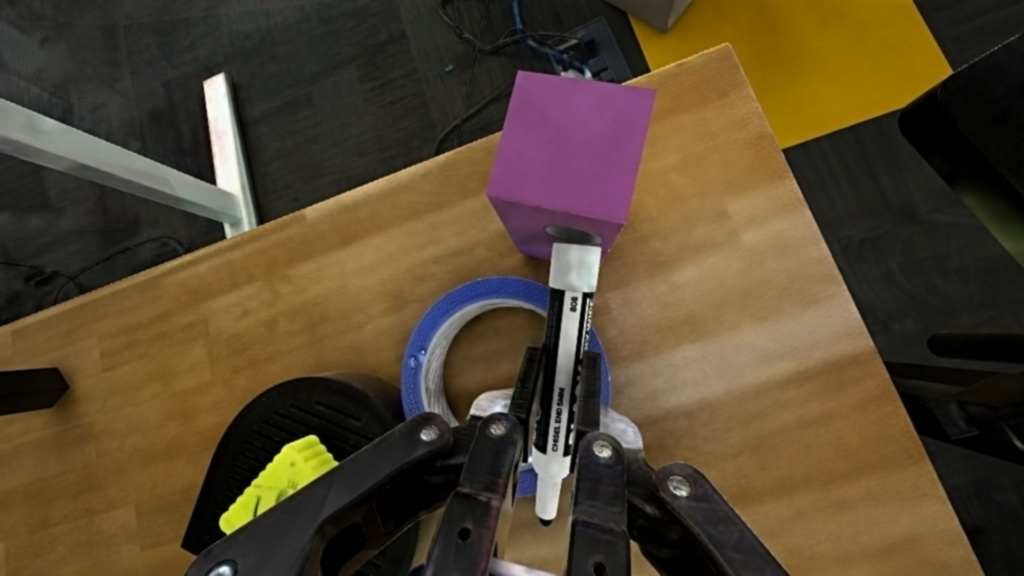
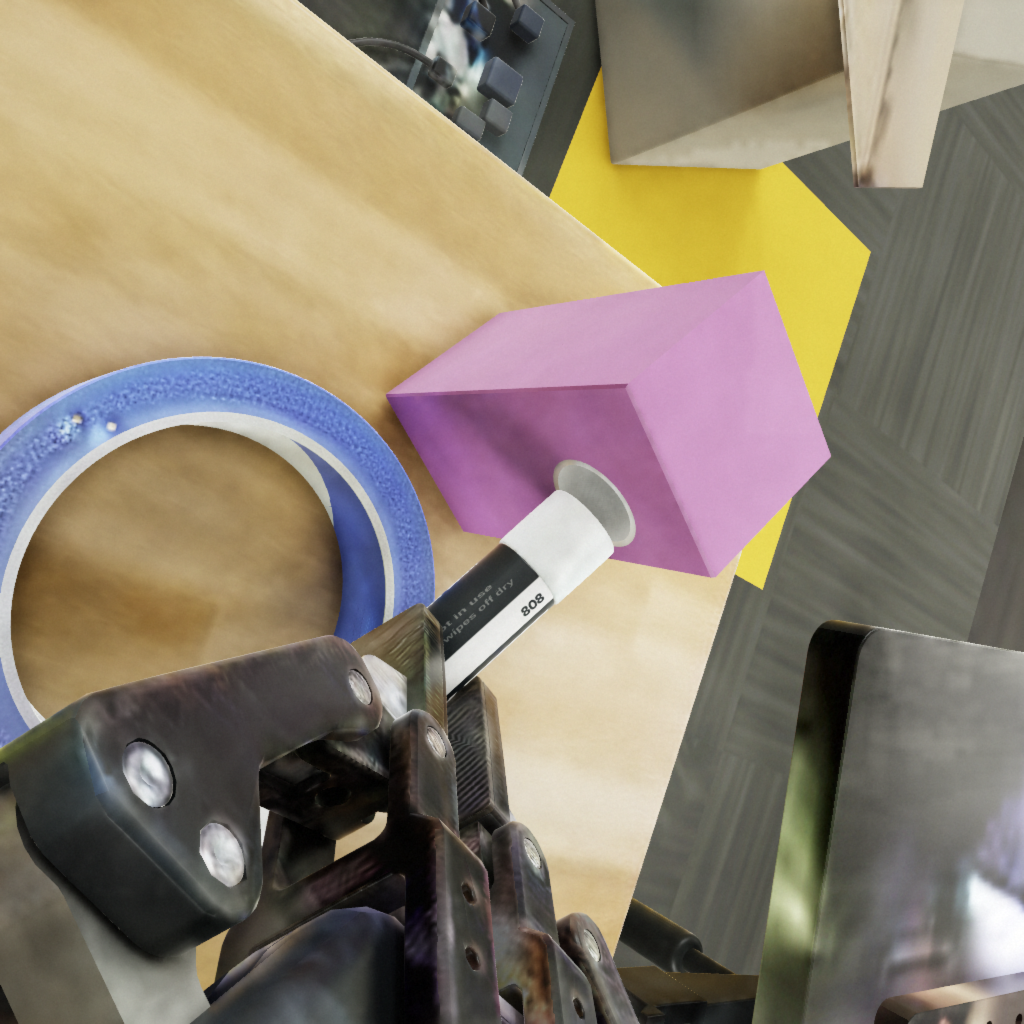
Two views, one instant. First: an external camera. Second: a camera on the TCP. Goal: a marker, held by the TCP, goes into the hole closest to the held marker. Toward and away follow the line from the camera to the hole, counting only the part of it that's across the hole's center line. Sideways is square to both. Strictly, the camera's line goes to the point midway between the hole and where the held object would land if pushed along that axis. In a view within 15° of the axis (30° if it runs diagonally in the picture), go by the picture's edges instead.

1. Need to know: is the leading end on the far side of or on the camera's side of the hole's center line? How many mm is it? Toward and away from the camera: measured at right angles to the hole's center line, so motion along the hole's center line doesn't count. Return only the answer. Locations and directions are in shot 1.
far side, 2 mm
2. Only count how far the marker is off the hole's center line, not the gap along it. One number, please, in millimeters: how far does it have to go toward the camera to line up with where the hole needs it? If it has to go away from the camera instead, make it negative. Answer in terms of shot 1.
+2 mm
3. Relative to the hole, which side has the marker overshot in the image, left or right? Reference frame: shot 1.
Right
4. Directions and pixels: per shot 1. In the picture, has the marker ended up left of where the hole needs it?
No
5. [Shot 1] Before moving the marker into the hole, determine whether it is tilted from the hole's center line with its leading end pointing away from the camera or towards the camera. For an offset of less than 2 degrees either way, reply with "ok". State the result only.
towards
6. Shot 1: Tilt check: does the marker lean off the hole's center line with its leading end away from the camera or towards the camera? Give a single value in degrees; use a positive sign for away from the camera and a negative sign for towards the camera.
-12
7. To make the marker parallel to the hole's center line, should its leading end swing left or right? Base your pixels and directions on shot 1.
right
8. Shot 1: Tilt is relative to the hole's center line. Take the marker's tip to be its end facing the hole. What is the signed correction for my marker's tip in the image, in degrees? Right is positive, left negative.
7°
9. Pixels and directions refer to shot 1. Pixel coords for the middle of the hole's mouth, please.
[571, 235]
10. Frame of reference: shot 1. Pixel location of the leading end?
[577, 245]
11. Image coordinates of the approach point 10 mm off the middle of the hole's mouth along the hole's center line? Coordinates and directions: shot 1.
[565, 260]
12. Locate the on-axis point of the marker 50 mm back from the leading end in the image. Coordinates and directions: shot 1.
[562, 371]
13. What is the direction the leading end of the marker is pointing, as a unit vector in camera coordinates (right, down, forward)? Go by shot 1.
[0.10, -0.99, -0.12]
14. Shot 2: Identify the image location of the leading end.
[584, 521]
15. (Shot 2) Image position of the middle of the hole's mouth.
[593, 503]
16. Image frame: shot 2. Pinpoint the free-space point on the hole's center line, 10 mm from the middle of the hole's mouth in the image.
[562, 531]
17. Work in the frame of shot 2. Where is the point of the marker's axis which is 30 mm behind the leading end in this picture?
[480, 615]
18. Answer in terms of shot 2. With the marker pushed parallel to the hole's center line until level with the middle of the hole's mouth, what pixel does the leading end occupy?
[593, 513]
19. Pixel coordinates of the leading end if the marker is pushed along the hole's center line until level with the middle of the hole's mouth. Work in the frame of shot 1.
[578, 237]
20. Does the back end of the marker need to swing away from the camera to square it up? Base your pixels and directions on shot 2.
No
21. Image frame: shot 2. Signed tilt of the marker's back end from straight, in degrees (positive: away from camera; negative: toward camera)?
+14°
